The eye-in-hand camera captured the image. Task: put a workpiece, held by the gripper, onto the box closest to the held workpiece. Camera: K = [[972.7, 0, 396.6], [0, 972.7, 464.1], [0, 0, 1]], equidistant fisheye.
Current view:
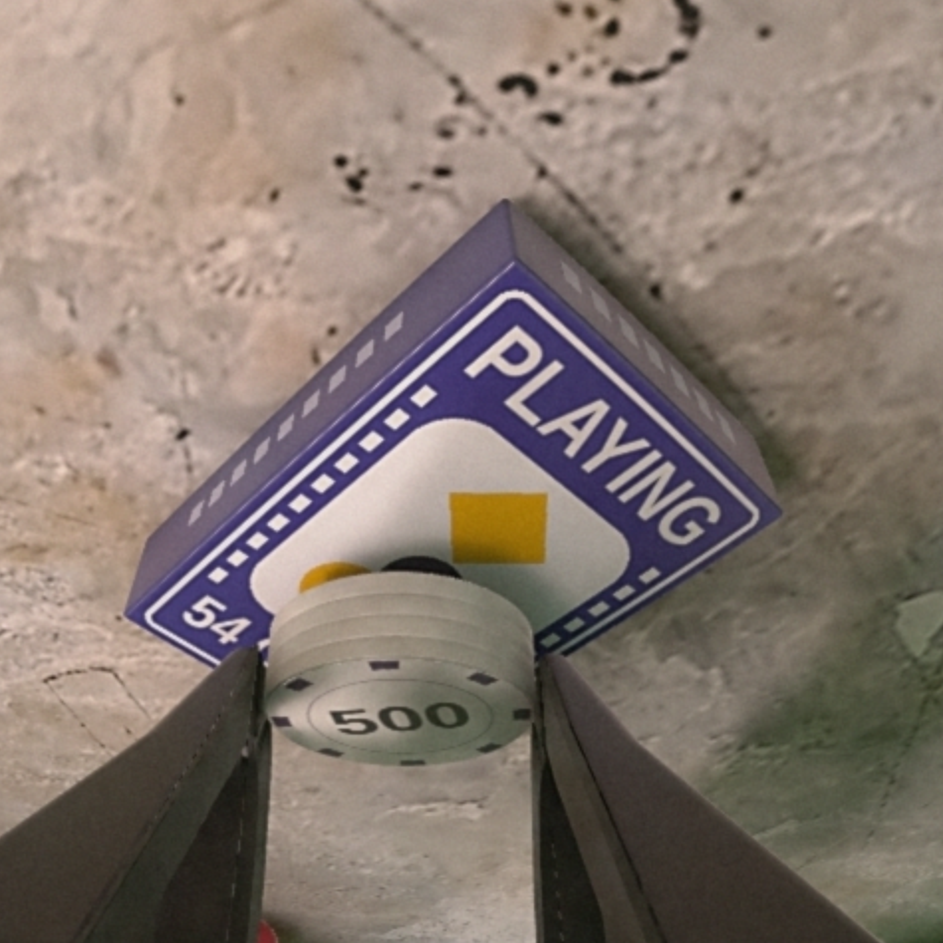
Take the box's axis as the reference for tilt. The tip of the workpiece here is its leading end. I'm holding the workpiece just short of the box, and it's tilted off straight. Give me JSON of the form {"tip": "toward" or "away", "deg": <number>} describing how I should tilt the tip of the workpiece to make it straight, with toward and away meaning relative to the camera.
{"tip": "away", "deg": 13}
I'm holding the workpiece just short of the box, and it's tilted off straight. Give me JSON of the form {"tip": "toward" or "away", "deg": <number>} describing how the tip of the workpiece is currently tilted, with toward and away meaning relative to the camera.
{"tip": "toward", "deg": 13}
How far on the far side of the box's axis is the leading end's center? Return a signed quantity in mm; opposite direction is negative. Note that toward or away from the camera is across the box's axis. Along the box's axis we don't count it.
7.3
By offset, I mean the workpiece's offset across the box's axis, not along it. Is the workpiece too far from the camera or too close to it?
Too far from the camera, by 7.3 mm.
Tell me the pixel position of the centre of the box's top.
(437, 573)
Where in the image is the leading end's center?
(401, 640)
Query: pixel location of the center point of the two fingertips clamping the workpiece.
(401, 689)
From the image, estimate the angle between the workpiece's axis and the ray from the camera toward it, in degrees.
62°
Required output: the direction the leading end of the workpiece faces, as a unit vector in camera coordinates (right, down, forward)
[0.02, -0.78, 0.62]
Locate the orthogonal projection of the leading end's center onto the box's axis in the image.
(437, 608)
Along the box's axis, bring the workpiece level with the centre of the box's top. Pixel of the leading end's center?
(402, 605)
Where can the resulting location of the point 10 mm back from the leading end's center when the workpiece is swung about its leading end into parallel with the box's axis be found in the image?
(399, 691)
